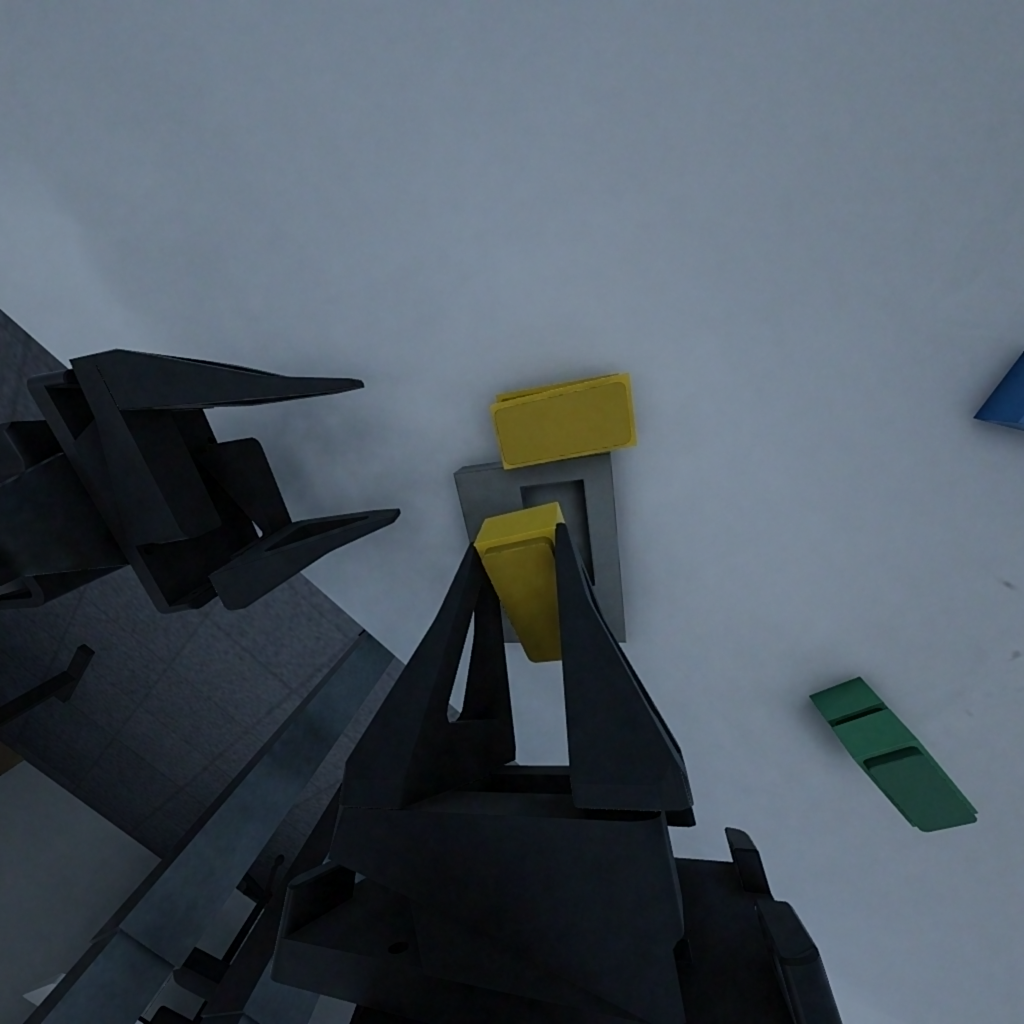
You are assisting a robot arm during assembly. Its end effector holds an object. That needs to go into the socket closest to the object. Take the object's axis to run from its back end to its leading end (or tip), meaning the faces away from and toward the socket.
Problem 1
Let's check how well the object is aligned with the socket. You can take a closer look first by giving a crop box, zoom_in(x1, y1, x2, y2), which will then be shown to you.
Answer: zoom_in(420, 390, 710, 680)
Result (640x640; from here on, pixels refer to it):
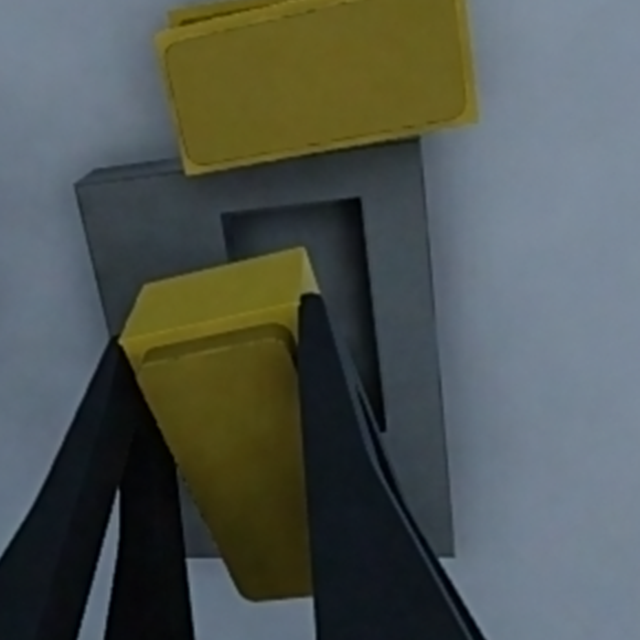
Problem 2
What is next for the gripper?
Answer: Tilt the object's back end 3° left and 8° toward the camera, pivoting on its leading end. Roll it 8° clockwise, as seen from its back end. Shift the object 4 mm right and 9 mm away from the camera. Then slide it straight in.
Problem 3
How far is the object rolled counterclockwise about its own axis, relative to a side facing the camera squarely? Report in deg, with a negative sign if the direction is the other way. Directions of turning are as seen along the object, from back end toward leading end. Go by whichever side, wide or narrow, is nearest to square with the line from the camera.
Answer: 23
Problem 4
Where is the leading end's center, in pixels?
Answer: (273, 399)
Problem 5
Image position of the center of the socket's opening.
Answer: (306, 326)
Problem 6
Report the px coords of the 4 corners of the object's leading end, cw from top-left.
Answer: (143, 284), (304, 245), (389, 502), (248, 521)
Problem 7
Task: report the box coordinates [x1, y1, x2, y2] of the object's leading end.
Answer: [143, 245, 389, 521]
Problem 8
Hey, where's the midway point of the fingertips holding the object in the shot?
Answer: (222, 327)
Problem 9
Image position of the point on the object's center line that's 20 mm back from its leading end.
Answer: (263, 470)
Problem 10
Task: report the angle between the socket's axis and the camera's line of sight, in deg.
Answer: 25°
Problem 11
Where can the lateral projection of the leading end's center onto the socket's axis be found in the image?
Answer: (286, 440)
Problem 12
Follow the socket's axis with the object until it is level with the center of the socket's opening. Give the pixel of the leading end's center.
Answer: (296, 294)
